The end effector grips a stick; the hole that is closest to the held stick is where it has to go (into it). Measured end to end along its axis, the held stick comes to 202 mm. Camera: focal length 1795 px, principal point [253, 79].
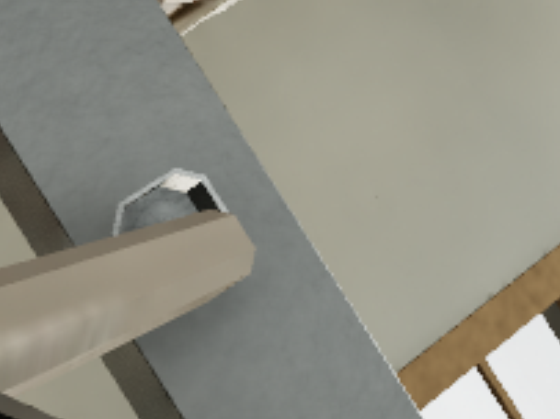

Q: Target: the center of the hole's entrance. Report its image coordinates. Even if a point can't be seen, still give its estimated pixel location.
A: [172, 225]
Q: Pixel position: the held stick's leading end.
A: [207, 256]
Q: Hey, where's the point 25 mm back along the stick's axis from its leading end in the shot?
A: [148, 279]
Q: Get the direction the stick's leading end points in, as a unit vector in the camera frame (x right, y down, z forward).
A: [0.21, 0.01, 0.98]
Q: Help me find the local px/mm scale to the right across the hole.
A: 8.2
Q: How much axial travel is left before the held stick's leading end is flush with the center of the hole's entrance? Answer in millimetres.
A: Unclear from nearly end-on: probably 0 to 21 mm. A side view would settle it.
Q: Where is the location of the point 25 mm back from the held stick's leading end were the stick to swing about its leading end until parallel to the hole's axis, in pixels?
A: [252, 235]
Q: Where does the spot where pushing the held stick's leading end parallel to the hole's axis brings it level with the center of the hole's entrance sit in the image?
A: [186, 265]
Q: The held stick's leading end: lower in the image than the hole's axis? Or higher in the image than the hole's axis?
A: lower
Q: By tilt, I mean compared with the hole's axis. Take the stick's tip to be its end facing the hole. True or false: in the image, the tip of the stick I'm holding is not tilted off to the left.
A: True
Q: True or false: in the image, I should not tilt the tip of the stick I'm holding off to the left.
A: False
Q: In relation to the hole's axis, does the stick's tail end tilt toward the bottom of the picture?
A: yes
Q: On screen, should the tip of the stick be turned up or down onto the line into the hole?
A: down
